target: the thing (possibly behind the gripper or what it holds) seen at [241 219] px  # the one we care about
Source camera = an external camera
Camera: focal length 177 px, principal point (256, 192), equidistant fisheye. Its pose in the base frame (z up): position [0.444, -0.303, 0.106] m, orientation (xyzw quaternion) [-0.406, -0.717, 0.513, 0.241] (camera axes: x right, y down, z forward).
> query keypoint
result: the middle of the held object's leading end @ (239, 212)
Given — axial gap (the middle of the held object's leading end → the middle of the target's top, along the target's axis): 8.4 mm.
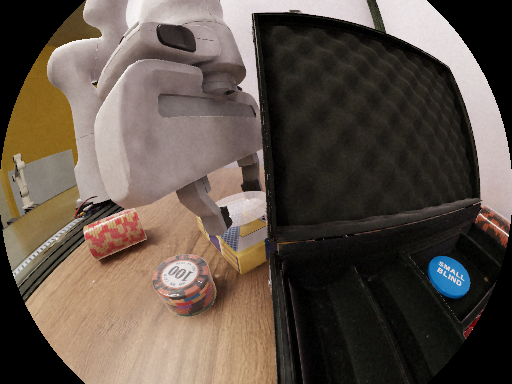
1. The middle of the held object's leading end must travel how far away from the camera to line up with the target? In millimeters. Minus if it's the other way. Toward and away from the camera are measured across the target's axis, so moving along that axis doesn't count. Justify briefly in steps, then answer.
Bottom at (239, 212), target at (241, 219)
Gap along the axis ≈ 8.4 mm
Pushed straight on, it lands at (240, 219)
Its miss has a component of 0.1 px away from the camera
Scale that way ≈ 0.5 px/mm
Offset = 0.1 / 0.5 = 0.2 mm
So: -0.2
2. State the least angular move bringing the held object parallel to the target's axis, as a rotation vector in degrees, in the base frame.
[-10, -2, 0]
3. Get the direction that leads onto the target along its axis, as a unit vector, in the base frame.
[0.00, 0.00, -1.00]
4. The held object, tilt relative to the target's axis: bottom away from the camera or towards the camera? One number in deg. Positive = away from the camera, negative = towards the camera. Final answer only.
-5
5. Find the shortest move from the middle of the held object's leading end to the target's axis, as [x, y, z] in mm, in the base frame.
[-0.5, 0.7, 0.0]
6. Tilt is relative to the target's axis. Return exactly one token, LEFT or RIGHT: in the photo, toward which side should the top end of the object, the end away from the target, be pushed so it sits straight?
RIGHT
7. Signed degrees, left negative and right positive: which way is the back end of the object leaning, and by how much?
-9°
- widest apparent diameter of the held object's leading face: 62 px
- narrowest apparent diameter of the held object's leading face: 23 px
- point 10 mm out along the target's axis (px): (240, 210)
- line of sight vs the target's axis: 61°
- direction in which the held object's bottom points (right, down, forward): [0.24, 0.93, 0.28]
